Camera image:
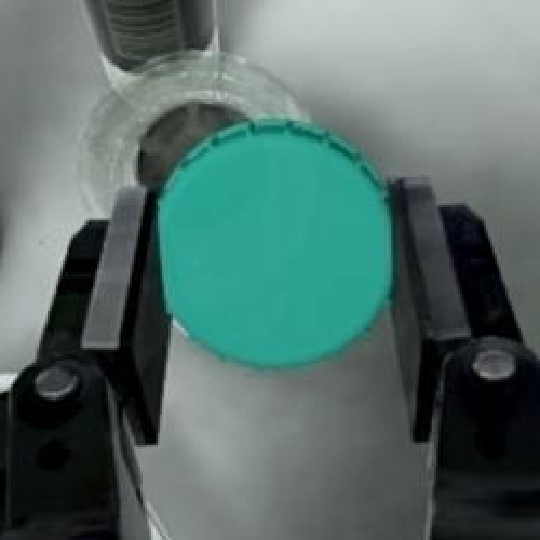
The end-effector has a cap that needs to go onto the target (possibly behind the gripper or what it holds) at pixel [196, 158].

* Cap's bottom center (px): (275, 239)
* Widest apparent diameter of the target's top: 247 px
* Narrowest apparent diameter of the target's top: 230 px
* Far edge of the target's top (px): (188, 48)
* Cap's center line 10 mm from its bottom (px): (274, 255)
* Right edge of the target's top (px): (321, 146)
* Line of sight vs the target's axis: 20°
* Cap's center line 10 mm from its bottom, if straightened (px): (276, 224)
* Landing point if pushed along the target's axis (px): (274, 256)
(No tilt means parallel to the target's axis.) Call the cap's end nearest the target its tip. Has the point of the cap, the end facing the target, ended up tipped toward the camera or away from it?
Away from it
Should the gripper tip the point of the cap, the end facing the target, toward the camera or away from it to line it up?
Toward the camera
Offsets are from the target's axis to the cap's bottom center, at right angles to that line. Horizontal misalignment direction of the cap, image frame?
right
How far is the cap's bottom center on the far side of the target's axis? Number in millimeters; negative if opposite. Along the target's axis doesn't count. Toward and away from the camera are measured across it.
-20.4
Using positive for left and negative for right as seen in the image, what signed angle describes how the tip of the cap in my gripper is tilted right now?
-5°
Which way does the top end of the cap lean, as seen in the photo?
Left
